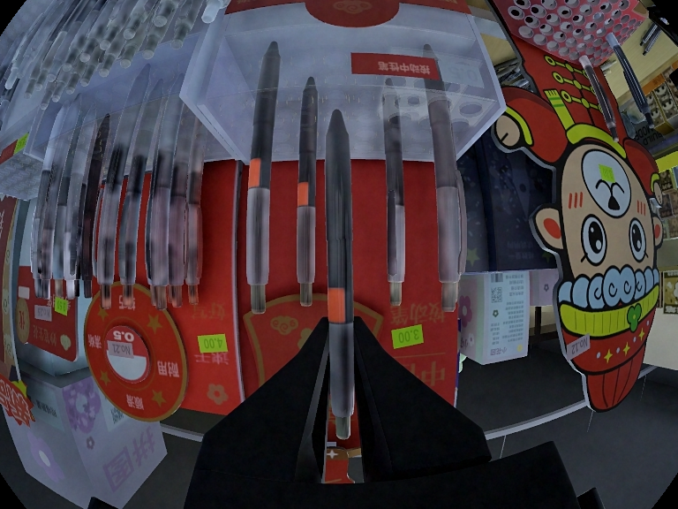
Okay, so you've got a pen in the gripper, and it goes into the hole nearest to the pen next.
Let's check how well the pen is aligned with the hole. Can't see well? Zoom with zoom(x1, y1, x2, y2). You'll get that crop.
zoom(270, 60, 410, 200)
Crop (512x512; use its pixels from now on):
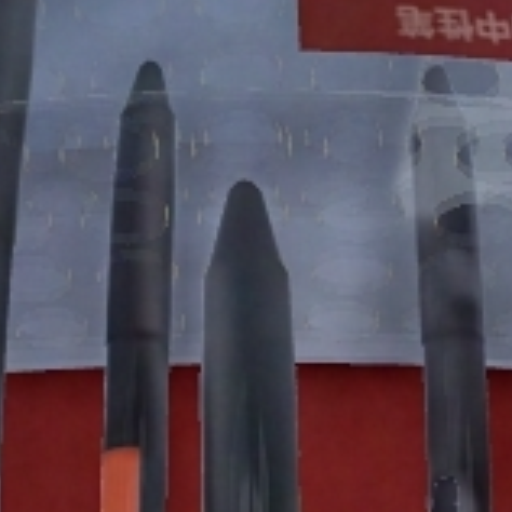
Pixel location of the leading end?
(244, 184)
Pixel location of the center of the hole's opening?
(241, 149)
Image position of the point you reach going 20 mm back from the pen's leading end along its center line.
(247, 329)
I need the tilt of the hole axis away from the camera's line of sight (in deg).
53
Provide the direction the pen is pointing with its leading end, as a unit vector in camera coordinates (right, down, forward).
[-0.02, -1.00, 0.05]
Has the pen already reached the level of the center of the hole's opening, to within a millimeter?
No
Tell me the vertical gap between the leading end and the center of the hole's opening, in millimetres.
10
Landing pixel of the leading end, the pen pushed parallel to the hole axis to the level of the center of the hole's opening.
(243, 124)
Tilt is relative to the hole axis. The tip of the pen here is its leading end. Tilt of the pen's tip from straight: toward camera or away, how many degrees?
Toward, 3°
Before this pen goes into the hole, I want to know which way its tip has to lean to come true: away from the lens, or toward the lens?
Away from the lens
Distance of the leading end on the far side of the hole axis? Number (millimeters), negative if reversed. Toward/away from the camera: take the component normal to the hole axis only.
-5
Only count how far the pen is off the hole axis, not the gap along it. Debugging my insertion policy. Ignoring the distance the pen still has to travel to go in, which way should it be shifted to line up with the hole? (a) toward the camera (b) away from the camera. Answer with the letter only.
b
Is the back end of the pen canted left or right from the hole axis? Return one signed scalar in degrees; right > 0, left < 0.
1
